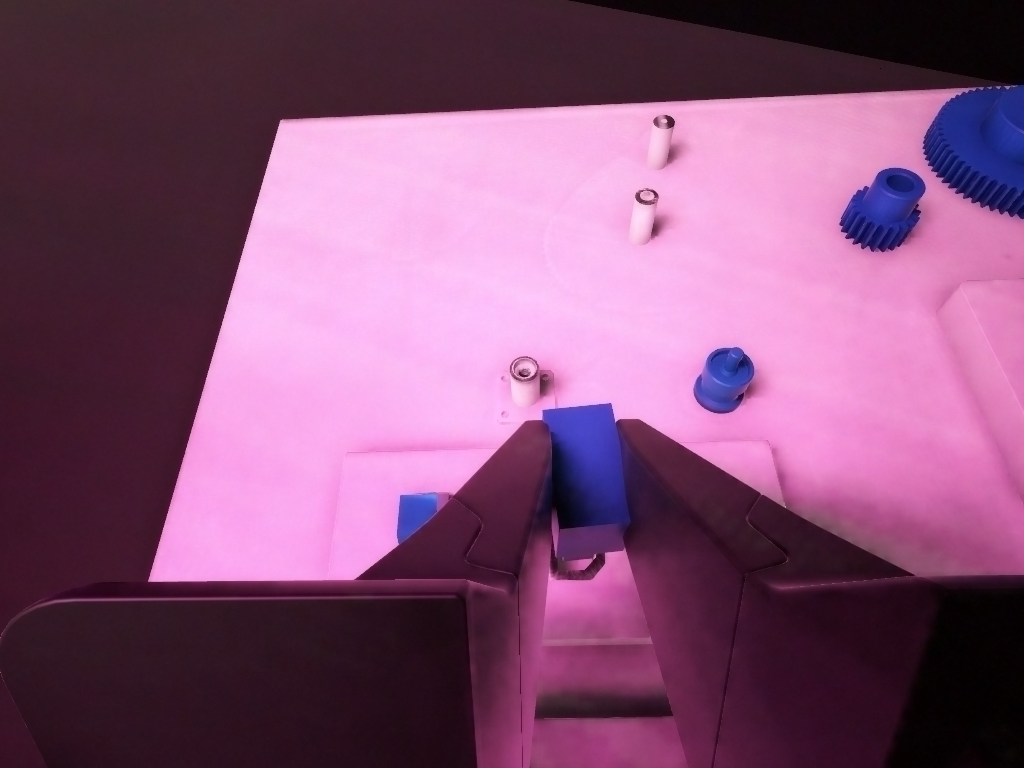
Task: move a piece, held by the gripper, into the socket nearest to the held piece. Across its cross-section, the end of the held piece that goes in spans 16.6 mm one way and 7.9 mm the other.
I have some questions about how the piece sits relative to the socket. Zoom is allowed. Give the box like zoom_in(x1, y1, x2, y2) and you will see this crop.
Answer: zoom_in(420, 400, 730, 710)
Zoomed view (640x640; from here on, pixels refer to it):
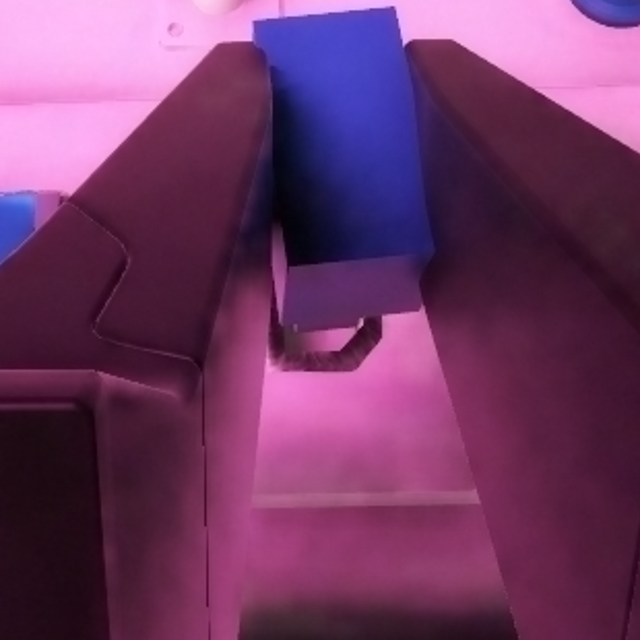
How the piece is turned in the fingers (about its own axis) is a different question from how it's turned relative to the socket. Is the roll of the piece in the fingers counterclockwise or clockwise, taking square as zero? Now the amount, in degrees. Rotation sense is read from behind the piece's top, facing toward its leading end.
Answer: 6° counterclockwise
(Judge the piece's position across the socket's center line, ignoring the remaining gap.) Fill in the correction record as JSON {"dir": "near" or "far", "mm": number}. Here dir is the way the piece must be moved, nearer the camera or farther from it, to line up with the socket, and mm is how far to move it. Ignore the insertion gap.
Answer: {"dir": "far", "mm": 7.6}
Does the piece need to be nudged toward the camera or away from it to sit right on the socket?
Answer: Away from it
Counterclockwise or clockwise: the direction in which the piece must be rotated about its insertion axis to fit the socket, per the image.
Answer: clockwise
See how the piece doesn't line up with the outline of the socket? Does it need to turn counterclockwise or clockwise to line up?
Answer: clockwise
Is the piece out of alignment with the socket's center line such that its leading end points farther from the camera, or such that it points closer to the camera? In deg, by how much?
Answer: 0°
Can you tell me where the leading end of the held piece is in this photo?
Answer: (323, 243)
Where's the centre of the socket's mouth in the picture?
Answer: (320, 276)
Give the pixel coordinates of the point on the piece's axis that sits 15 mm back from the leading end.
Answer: (334, 184)
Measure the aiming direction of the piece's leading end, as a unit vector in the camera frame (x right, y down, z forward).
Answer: [0.03, 0.52, 0.85]
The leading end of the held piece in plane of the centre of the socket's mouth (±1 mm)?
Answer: no
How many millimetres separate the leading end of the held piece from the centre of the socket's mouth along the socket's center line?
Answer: 33.8 mm
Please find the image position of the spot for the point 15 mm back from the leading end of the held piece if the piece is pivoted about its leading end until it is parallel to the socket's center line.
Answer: (331, 185)
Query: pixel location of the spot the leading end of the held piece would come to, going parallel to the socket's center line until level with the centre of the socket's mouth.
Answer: (310, 337)
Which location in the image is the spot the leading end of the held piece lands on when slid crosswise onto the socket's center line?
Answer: (335, 170)
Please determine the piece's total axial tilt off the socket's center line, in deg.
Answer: 1
